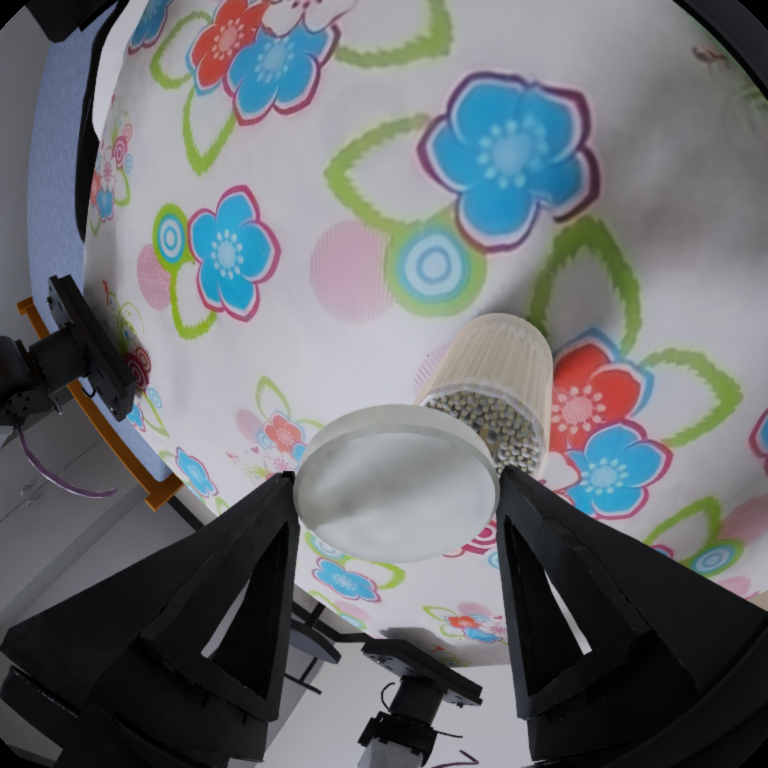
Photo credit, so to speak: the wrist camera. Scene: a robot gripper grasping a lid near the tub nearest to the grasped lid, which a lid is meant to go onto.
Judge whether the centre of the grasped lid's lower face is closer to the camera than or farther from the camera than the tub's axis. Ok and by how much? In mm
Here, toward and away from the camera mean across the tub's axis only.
4.1 mm closer
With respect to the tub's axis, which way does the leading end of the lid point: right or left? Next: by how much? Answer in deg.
22.5° left
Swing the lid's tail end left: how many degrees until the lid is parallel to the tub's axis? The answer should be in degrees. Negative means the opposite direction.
22.5
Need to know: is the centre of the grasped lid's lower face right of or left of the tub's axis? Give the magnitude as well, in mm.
16.7 mm left
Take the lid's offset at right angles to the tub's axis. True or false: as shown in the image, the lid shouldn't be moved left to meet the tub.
True
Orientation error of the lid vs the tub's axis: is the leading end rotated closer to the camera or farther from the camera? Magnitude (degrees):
6.7° farther
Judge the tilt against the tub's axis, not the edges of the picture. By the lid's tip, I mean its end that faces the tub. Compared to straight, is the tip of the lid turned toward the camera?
No
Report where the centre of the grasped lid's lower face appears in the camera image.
(397, 486)
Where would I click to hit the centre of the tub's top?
(472, 450)
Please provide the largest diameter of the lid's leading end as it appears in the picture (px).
195
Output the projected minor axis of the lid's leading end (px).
138
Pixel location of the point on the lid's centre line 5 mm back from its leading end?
(397, 499)
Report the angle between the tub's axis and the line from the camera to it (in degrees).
40.5
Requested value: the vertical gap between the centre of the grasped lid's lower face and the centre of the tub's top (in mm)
32.0
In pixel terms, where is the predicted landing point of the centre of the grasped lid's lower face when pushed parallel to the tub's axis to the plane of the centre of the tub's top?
(432, 423)
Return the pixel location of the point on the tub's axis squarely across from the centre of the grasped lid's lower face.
(446, 519)
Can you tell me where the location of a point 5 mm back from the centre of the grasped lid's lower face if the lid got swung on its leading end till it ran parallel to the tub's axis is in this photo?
(390, 498)
